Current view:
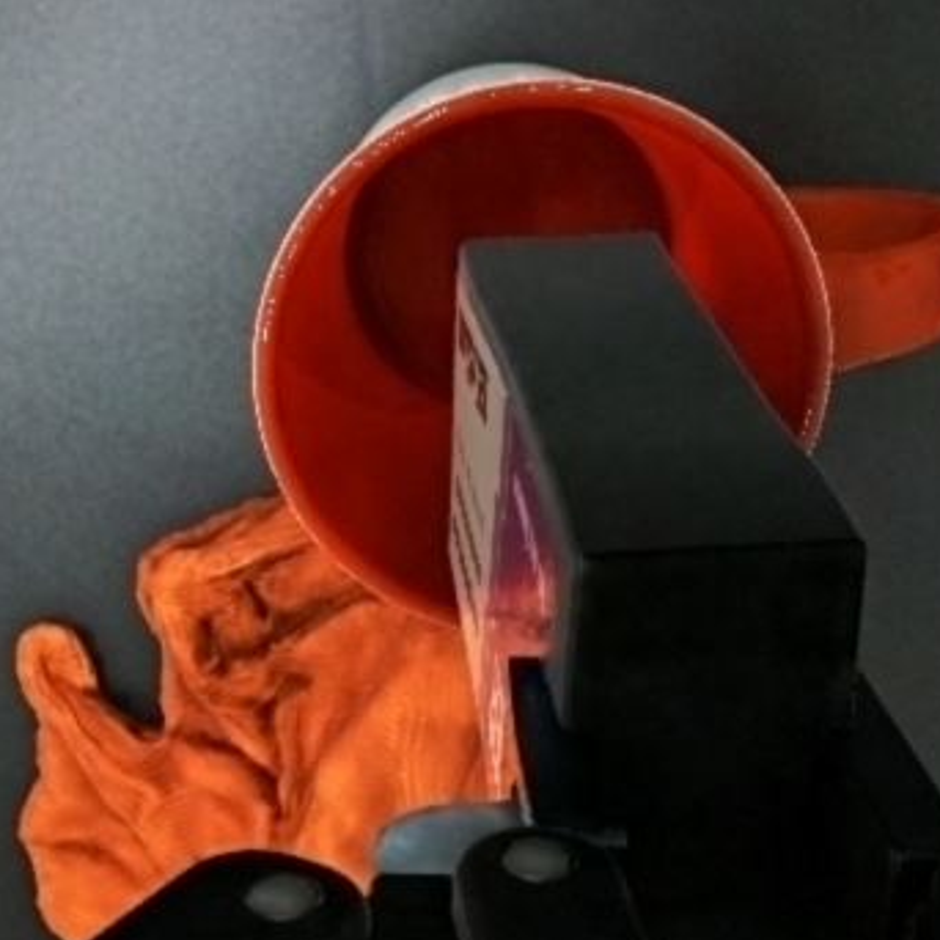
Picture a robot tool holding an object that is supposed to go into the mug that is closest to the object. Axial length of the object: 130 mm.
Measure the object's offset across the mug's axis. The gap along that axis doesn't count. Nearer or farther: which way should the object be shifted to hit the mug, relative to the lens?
Nearer
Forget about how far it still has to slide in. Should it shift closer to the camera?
Yes
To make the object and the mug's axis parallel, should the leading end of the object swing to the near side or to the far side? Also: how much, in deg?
1 deg to the far side
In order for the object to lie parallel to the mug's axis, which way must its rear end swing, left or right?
left
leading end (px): (546, 401)
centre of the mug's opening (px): (539, 379)
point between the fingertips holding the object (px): (672, 753)
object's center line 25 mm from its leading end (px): (565, 452)
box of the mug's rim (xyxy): [276, 103, 811, 621]
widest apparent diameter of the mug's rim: 542 px
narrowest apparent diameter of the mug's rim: 511 px
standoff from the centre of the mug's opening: 1 mm
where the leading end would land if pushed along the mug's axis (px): (546, 400)
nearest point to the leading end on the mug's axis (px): (540, 379)
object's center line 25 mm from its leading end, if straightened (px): (559, 450)
